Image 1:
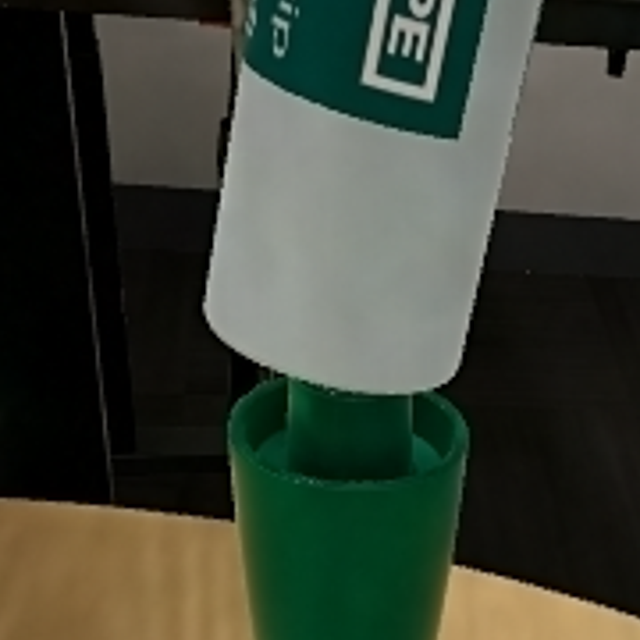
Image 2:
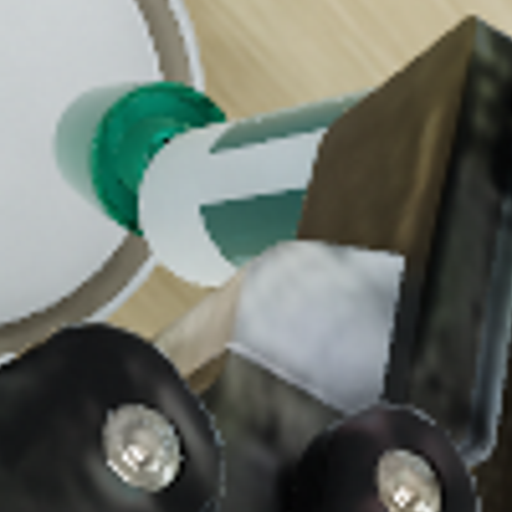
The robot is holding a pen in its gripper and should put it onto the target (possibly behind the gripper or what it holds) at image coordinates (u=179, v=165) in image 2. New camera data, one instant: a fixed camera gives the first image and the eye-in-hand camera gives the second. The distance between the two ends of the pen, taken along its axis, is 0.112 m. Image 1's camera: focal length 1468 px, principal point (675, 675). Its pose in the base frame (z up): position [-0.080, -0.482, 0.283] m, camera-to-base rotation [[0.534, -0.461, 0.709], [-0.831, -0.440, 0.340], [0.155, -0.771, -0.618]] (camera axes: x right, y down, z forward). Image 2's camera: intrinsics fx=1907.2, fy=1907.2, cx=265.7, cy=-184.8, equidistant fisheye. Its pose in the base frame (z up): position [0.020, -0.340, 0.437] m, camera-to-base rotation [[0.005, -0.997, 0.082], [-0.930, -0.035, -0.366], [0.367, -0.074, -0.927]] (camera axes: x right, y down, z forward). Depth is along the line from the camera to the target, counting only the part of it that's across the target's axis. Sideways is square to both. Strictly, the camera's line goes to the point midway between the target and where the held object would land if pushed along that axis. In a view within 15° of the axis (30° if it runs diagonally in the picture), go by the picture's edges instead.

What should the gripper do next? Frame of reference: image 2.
Tilt the pen's tail end 11 degrees down in the image, pivoting on its leading end. Move the pen 3.5 mm up in the image and 3.6 mm closer to the camera. Then push it straight on.
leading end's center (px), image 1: (333, 341)
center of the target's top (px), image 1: (351, 367)
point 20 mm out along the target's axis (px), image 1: (357, 104)
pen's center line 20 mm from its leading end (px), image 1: (387, 58)
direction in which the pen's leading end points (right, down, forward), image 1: [-0.29, 0.82, 0.50]
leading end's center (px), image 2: (211, 207)
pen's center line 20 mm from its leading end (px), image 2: (285, 195)
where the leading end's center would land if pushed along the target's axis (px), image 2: (198, 202)
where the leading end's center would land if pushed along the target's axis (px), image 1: (332, 396)

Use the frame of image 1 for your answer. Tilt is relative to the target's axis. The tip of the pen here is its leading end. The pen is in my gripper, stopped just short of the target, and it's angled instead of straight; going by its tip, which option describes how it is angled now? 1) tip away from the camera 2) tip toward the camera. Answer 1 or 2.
2

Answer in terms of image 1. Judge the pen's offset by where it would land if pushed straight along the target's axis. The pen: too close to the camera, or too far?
Too close

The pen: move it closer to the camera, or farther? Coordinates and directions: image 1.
Farther
